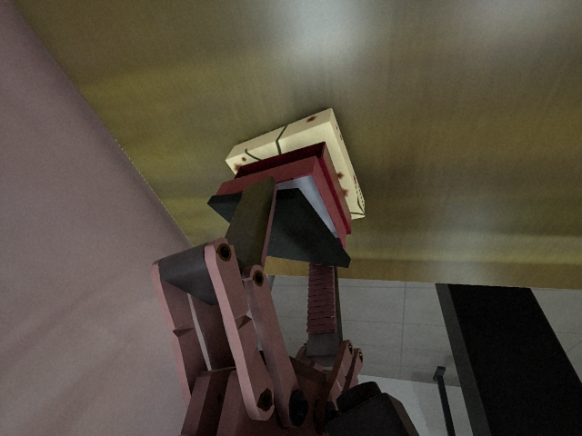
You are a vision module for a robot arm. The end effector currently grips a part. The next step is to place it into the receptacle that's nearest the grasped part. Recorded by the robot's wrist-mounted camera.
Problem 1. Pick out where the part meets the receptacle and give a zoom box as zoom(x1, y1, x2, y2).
zoom(90, 30, 370, 310)
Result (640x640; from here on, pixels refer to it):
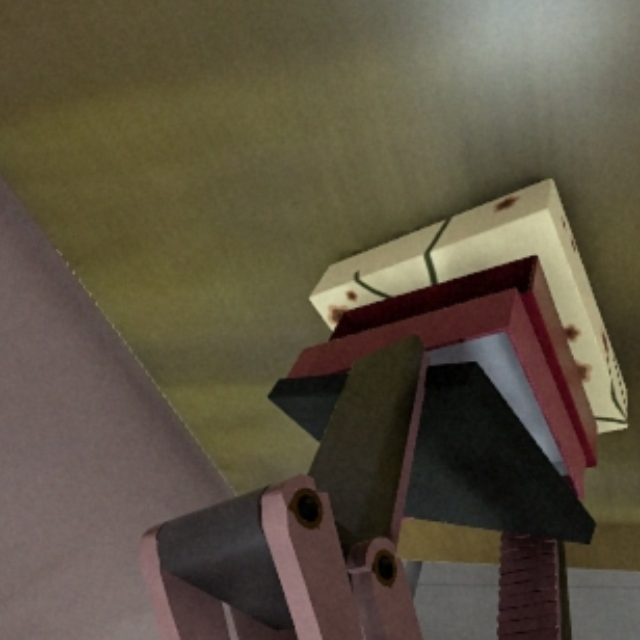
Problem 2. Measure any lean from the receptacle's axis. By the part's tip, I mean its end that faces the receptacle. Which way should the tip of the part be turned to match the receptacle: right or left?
Left
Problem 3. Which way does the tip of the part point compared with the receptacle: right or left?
Right
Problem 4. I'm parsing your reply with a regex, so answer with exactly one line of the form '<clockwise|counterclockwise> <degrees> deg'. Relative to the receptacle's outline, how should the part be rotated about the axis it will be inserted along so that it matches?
clockwise 5 deg
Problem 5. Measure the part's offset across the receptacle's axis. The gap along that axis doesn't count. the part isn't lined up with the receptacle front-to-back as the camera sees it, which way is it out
forward, toward the camera
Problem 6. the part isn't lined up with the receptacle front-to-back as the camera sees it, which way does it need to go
back, away from the camera
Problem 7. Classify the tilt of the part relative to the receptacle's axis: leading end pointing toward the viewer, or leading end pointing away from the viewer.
toward
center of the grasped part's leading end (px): (436, 449)
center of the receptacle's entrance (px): (438, 444)
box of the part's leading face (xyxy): [278, 359, 597, 523]
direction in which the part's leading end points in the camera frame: [0.38, -0.81, 0.45]
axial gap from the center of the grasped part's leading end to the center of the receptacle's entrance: 17 mm
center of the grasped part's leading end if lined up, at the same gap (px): (428, 481)
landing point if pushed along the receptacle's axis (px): (447, 412)
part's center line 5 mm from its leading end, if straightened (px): (433, 461)
